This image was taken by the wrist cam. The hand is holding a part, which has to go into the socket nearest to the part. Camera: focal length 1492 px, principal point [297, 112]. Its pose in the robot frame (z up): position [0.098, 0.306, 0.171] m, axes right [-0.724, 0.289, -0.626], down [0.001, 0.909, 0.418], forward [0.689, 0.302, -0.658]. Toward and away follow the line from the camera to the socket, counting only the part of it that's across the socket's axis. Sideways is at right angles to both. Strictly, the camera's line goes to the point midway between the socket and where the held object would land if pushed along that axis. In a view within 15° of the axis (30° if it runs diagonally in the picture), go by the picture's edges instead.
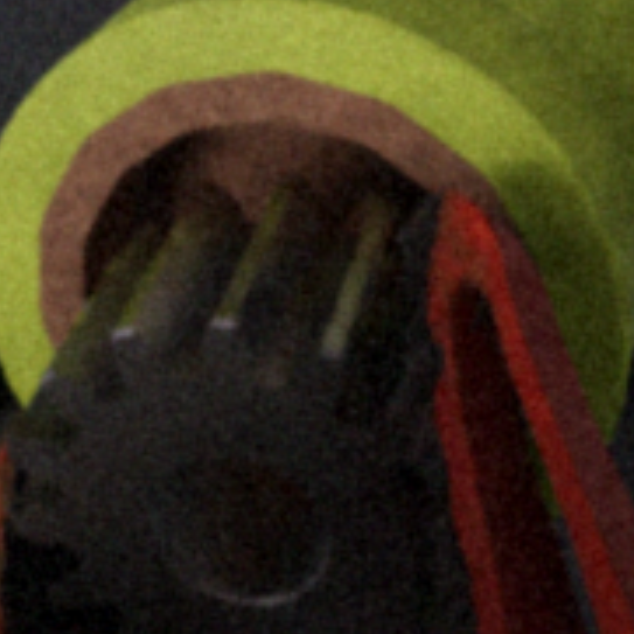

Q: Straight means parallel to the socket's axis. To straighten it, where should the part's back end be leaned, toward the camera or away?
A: It should be leaned toward the camera.

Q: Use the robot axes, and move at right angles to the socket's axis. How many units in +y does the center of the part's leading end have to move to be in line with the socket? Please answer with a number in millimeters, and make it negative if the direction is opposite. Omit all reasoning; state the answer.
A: -3.6

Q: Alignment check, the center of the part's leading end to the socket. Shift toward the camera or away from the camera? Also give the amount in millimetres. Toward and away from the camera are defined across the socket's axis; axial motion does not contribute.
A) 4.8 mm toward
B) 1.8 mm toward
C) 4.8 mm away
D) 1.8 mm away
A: B

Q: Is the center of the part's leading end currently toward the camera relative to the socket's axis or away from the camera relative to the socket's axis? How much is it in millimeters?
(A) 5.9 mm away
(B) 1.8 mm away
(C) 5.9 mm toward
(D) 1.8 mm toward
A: B

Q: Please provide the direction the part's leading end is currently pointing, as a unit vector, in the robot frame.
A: [0.45, -0.07, -0.89]

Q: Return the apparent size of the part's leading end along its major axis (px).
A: 425 px

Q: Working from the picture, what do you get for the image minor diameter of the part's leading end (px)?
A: 342 px

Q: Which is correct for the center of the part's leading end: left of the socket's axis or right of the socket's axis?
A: Right

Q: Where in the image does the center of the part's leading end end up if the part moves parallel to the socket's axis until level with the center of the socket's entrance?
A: [306, 350]

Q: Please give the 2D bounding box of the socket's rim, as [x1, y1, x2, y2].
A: [83, 122, 498, 501]

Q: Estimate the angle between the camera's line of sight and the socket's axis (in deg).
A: 35°

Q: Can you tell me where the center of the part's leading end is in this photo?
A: [301, 359]

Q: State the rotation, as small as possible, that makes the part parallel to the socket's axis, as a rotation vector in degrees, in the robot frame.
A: [3, 2, 2]

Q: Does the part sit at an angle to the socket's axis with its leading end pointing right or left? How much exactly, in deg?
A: Left, 4°

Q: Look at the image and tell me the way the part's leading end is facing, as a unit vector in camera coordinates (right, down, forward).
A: [0.21, -0.43, 0.88]

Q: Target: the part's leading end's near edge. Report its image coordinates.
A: [388, 196]

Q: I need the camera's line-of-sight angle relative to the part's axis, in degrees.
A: 37°
